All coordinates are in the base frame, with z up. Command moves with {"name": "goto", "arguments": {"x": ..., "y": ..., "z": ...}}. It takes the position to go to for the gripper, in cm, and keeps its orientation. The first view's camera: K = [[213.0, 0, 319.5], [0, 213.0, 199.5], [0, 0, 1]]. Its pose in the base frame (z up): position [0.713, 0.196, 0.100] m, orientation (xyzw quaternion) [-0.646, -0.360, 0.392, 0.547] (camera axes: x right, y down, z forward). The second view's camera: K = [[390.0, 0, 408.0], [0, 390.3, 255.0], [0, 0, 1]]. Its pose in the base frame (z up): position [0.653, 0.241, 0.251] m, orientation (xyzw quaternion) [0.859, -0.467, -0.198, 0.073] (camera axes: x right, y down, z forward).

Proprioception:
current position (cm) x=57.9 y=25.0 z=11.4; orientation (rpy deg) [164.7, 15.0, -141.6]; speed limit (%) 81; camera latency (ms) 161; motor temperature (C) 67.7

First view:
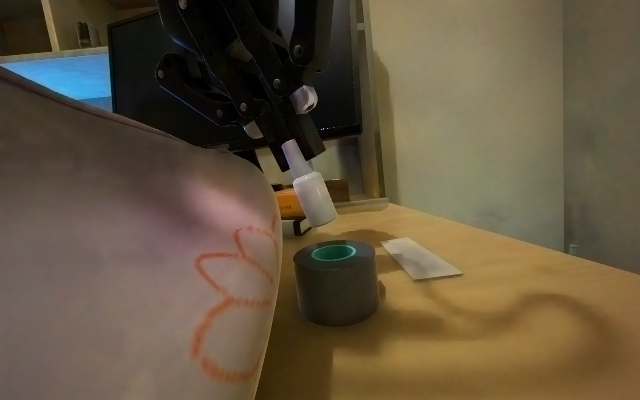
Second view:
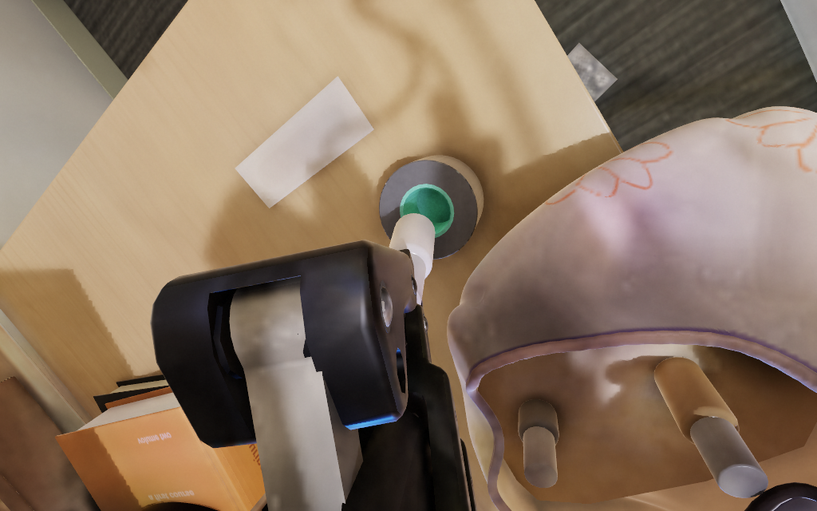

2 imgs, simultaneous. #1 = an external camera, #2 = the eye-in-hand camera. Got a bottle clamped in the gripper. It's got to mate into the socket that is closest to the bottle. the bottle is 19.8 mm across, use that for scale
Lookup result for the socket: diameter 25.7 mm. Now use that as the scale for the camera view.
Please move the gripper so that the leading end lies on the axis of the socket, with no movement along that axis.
{"name": "goto", "arguments": {"x": 58.4, "y": 25.2, "z": 11.4}}
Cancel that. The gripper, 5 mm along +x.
{"name": "goto", "arguments": {"x": 58.4, "y": 25.0, "z": 11.4}}
